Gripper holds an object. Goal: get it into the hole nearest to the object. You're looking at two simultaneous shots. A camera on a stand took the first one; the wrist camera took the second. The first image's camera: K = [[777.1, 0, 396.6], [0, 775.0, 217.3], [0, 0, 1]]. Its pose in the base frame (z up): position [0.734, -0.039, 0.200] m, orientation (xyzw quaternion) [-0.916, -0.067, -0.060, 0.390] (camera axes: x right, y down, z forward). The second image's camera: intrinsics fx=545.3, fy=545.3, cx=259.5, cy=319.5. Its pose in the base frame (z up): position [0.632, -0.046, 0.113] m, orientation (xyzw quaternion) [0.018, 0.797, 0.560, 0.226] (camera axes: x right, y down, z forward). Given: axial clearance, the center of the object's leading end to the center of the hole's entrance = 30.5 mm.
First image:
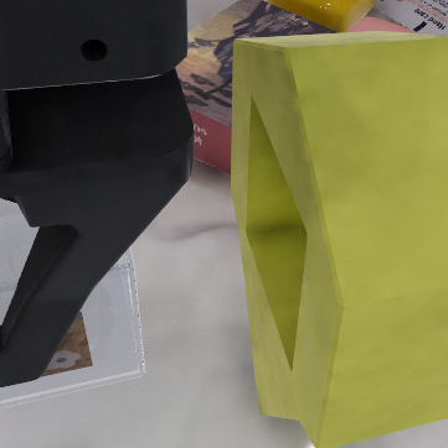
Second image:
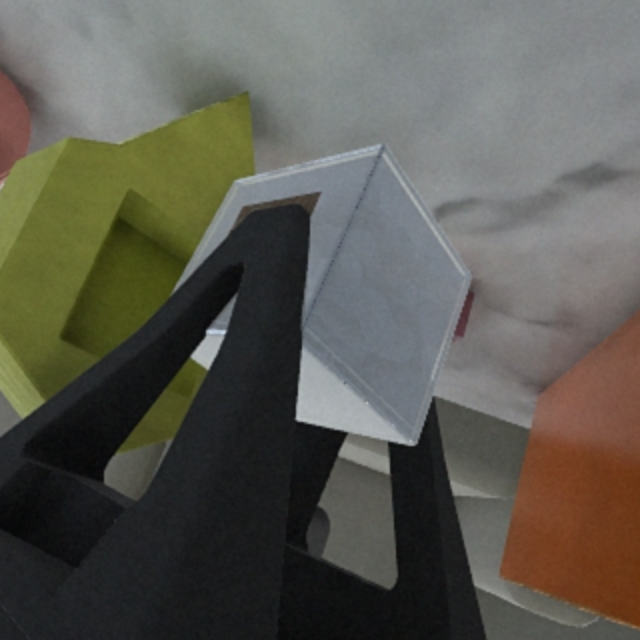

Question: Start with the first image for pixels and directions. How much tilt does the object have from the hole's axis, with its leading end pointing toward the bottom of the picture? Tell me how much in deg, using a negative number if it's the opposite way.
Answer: -1
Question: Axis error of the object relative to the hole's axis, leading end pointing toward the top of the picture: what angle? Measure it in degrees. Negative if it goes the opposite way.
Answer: +1
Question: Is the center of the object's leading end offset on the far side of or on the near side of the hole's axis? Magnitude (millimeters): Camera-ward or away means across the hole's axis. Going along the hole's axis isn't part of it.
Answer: Far side, 7 mm
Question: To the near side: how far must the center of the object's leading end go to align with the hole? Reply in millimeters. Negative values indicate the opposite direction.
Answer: +7
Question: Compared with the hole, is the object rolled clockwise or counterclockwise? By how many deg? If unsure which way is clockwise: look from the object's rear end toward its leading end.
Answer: Clockwise, 7 deg
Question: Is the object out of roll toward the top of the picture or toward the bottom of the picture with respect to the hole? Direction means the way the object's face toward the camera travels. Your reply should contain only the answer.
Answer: Down
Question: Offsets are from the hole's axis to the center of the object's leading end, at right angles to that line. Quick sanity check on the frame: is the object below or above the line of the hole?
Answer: Above
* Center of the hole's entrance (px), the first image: (271, 233)
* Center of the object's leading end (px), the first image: (124, 242)
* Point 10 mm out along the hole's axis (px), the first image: (226, 240)
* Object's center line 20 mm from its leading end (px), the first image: (22, 259)
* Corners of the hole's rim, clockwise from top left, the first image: (251, 92), (308, 234), (291, 373), (245, 233)
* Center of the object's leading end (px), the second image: (252, 301)
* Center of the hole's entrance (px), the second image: (160, 298)
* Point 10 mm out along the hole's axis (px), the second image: (181, 299)
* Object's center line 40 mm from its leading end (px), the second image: (387, 302)
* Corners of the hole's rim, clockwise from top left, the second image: (129, 186), (240, 268), (189, 398), (57, 338)
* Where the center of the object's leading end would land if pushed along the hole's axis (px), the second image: (181, 299)
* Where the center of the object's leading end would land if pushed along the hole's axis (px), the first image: (263, 222)
